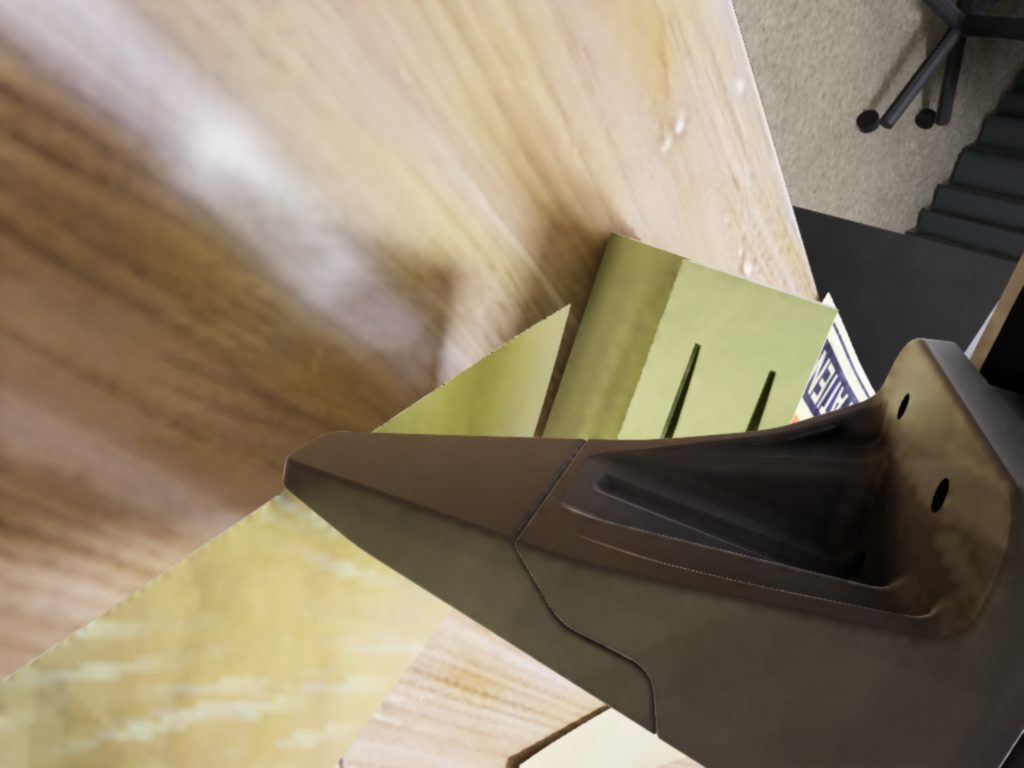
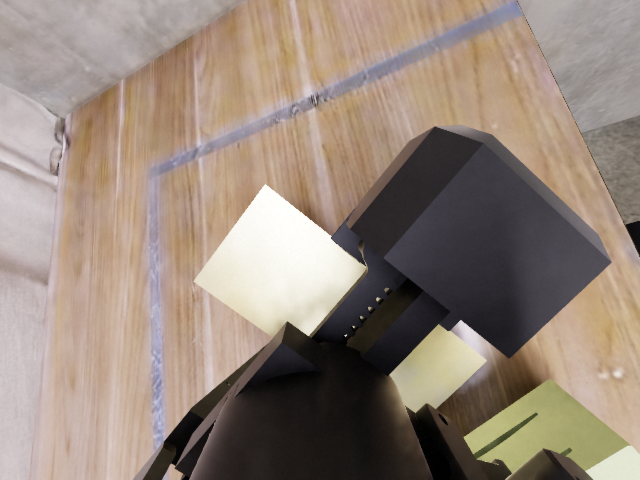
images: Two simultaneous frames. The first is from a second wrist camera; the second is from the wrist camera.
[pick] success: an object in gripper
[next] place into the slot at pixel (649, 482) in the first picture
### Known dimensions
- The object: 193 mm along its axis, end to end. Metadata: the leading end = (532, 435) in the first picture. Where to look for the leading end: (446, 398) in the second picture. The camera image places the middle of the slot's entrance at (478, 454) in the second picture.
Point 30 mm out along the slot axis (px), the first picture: (626, 512)
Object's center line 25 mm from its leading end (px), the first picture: (501, 467)
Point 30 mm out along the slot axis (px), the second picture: (445, 420)
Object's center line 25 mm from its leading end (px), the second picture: (421, 379)
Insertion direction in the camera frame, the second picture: [0.69, 0.72, 0.07]
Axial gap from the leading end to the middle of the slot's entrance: 6.8 mm
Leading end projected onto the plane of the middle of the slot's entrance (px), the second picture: (452, 405)
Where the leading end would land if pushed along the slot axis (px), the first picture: (539, 431)
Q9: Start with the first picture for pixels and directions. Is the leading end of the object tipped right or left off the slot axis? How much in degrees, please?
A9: 0.9° left
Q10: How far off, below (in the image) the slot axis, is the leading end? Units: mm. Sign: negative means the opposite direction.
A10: -12.6
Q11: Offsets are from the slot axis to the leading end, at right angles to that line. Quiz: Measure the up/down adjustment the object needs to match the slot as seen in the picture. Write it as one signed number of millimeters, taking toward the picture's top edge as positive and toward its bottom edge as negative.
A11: -12.6 mm
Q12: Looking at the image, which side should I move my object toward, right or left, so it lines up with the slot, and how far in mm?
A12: Right, 32.7 mm
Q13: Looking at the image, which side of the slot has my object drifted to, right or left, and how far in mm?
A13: Left, 32.7 mm
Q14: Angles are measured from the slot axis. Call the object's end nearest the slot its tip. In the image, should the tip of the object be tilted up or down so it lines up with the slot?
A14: down
